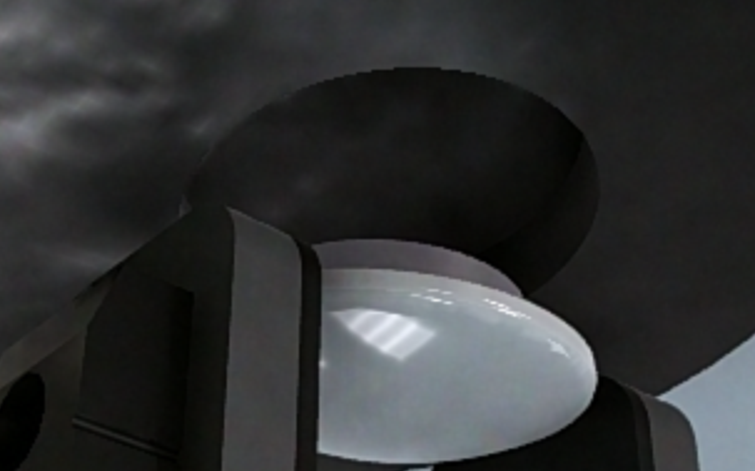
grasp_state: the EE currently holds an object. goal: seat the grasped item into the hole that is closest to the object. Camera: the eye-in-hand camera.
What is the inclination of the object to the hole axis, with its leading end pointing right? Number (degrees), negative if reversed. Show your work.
Leading end at (389, 300)
10 mm back along its center line: (379, 431)
If it were straight, that would be at (405, 417)
The difference has a component of 28.6 px left
At about 14.54 px/mm, that's 28.6 / 14.54 = 2.0 mm
Its rear end leans asin(2.0 / 10) = 12° that way, so its leading end points right
So: 12
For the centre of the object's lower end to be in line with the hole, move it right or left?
right
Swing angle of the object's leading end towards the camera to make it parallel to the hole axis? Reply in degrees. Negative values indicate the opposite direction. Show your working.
If it were straight, the object would be seen about 53° from end-on
It's seen about 65° from end-on
Its rear end leans 65 - 53 = 12° farther from the camera, so its leading end points closer to the camera
So: -12
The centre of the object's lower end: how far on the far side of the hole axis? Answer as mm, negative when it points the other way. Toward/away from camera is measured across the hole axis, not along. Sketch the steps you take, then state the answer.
Leading end at (389, 300), hole at (389, 219)
Gap along the axis ≈ 4.7 mm
Pushed straight in, it lands at (382, 250)
Its miss has a component of 29.9 px farther from the camera
Scale that way ≈ 8.63 px/mm
Offset = 29.9 / 8.63 = 3.5 mm
So: 3.5
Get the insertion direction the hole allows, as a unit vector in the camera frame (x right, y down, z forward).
[-0.08, -0.79, 0.61]
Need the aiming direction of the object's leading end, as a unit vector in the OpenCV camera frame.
[0.10, -0.90, 0.43]
